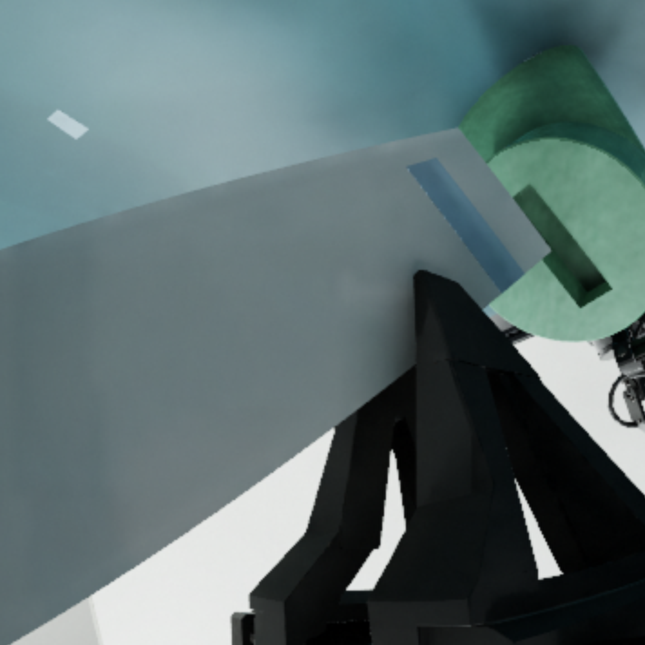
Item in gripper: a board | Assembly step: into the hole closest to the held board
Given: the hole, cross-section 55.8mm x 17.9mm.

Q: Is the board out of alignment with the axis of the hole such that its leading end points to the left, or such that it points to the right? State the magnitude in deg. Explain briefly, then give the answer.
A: Leading end at (489, 200)
50 mm back along its center line: (409, 240)
If it were straight, that would be at (422, 258)
The difference has a component of 14.6 px to the left
At about 3.27 px/mm, that's 14.6 / 3.27 = 4.5 mm
Its tail end leans asin(4.5 / 50) = 5° that way, so its leading end points to the right
Answer: Right, 5°
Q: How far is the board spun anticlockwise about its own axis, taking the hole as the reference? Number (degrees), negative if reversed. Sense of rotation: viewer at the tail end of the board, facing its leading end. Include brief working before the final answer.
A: Across its leading end, its midline runs from (444, 141) to (535, 262)
Matched to the hole, that would run from (444, 141) to (534, 263)
So it's rolled about 1° anticlockwise
Answer: 1
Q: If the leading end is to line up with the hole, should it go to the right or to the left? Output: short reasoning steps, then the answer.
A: Leading end at (489, 200), hole at (556, 247)
Gap along the axis ≈ 32.2 mm
Pushed straight in, it lands at (518, 175)
Its miss has a component of 46.6 px to the left
Scale that way ≈ 2.36 px/mm
Offset = 46.6 / 2.36 = 19.7 mm
Answer: Right
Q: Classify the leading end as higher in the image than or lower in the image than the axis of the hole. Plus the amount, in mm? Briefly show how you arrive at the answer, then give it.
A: Leading end at (489, 200), hole at (556, 247)
Gap along the axis ≈ 32.2 mm
Pushed straight in, it lands at (518, 175)
Its miss has a component of 62.3 px toward the top of the picture
Scale that way ≈ 2.26 px/mm
Offset = 62.3 / 2.26 = 27.6 mm
Answer: Higher, 27.6 mm
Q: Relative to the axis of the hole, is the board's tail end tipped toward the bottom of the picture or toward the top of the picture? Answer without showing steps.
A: Up
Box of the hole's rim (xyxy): [499, 183, 612, 308]
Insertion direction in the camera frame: [0.51, -0.38, 0.77]
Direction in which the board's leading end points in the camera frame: [0.59, -0.28, 0.76]
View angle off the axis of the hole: 28°
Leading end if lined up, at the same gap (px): (533, 282)
